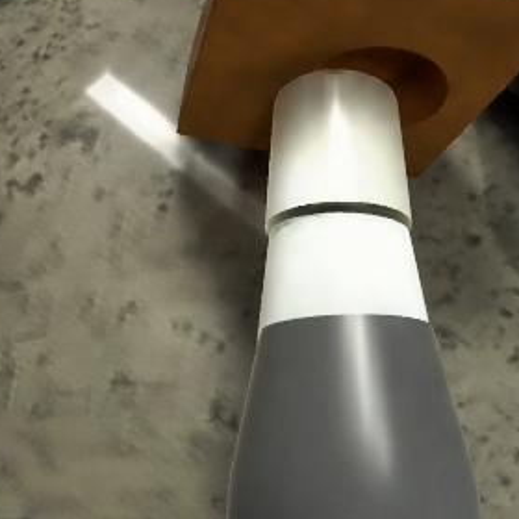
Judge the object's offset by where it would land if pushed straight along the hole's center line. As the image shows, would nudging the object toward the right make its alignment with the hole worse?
No
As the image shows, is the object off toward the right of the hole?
No
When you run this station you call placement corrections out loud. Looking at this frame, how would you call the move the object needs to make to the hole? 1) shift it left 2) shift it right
2
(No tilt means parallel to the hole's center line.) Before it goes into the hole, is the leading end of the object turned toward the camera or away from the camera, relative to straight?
toward
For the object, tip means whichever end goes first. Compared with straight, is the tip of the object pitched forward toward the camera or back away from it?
The tip is pitched forward toward the camera.
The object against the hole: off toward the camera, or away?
toward the camera
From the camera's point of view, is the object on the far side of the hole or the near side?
The near side
